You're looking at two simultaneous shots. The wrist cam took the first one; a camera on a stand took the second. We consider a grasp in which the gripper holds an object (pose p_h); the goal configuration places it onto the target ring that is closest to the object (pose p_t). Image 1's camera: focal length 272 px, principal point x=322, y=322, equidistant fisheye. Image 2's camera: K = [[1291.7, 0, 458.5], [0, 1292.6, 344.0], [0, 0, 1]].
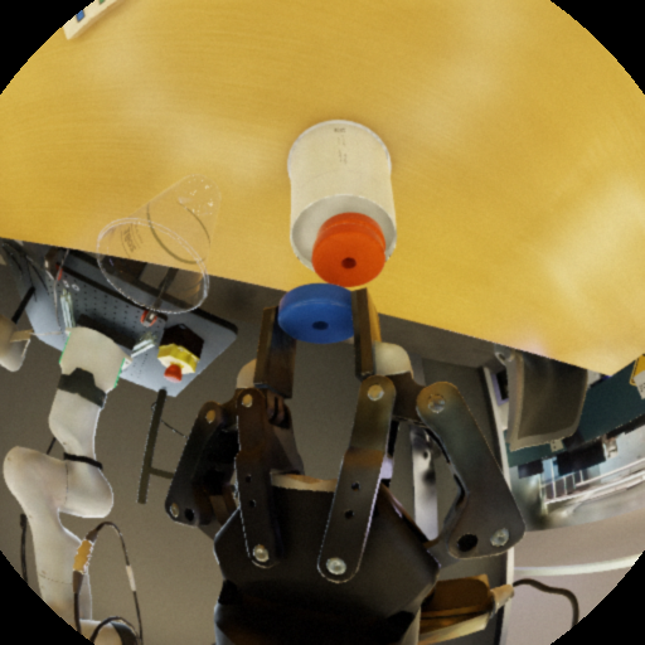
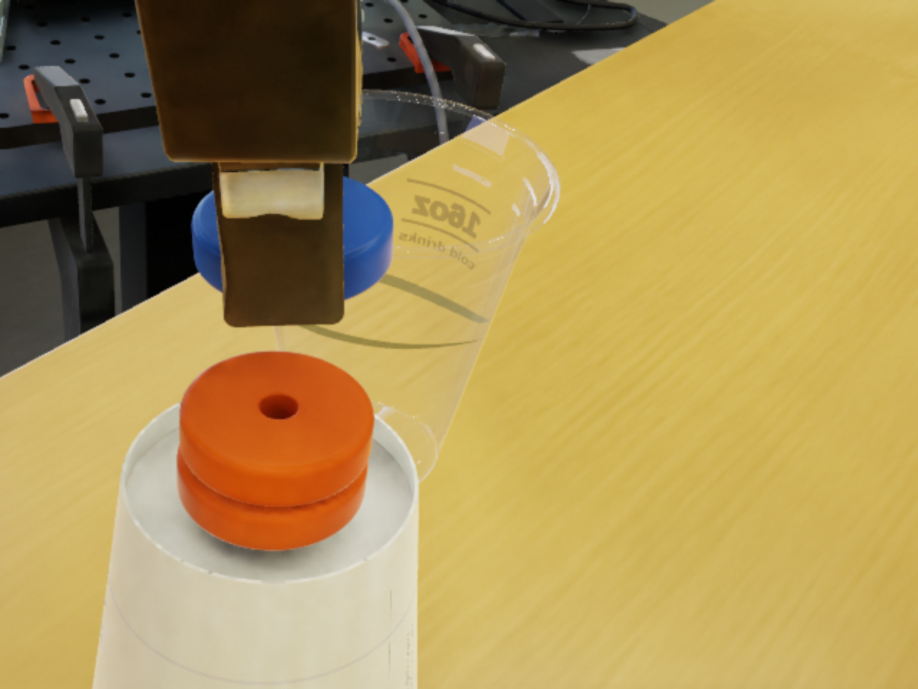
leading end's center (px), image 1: x=321, y=307
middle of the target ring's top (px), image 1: x=348, y=263
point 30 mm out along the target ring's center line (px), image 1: x=351, y=310
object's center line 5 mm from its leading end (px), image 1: x=320, y=316
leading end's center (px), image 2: x=294, y=258
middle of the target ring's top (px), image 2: x=278, y=405
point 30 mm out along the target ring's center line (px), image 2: x=287, y=276
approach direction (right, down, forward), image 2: [-0.13, 0.80, 0.59]
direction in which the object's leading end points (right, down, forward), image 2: [-0.05, 0.82, 0.58]
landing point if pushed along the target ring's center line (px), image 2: x=287, y=362
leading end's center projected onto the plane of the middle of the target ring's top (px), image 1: x=322, y=268
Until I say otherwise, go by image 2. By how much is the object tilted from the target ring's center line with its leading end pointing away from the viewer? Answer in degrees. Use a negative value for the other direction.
-1.4
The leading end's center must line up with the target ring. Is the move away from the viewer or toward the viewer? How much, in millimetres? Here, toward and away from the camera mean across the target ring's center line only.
13.7 mm toward
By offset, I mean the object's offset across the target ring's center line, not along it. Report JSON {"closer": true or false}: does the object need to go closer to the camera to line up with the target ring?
{"closer": true}
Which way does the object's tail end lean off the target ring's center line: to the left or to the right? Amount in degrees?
4.7° left
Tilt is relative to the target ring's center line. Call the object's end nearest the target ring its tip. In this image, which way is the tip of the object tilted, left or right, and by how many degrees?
Right, 4.7 degrees
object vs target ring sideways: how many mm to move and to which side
1.1 mm, left
